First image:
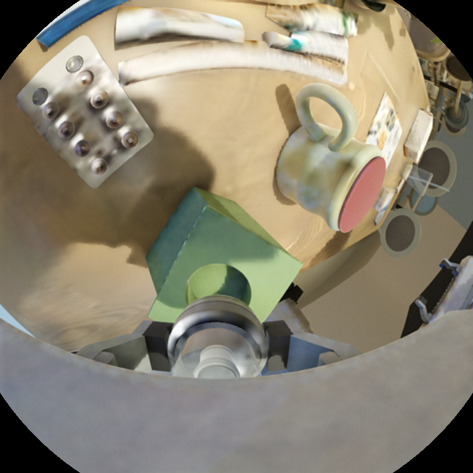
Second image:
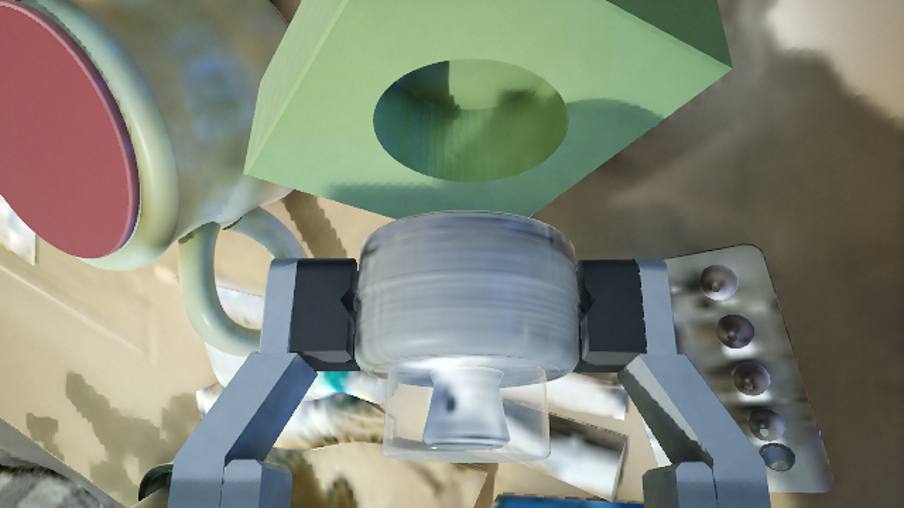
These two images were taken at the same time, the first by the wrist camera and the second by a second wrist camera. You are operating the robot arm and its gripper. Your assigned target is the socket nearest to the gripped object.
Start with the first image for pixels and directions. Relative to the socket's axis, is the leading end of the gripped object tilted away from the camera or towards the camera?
away
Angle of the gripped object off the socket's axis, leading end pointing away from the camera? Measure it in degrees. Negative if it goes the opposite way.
7
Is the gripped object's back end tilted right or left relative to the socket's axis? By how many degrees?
left, 1°
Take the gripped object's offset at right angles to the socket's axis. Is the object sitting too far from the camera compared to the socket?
Yes
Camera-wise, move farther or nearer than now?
Nearer
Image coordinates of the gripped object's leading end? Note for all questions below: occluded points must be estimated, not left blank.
[218, 332]
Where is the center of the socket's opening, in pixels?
[218, 295]
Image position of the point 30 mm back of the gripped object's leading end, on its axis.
[217, 370]
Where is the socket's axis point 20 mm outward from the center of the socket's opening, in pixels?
[217, 311]
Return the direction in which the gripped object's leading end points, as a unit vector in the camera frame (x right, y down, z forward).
[-0.07, -0.01, 1.00]
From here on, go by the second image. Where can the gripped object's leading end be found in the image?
[467, 251]
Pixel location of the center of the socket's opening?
[470, 128]
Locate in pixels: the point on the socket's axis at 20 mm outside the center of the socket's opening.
[470, 207]
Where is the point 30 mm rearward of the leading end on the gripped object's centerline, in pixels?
[466, 413]
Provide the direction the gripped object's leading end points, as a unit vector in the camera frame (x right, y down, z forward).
[0.01, -0.94, 0.35]
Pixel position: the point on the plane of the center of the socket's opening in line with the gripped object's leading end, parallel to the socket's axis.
[467, 114]
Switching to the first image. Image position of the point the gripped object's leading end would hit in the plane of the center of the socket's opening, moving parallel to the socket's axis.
[219, 302]
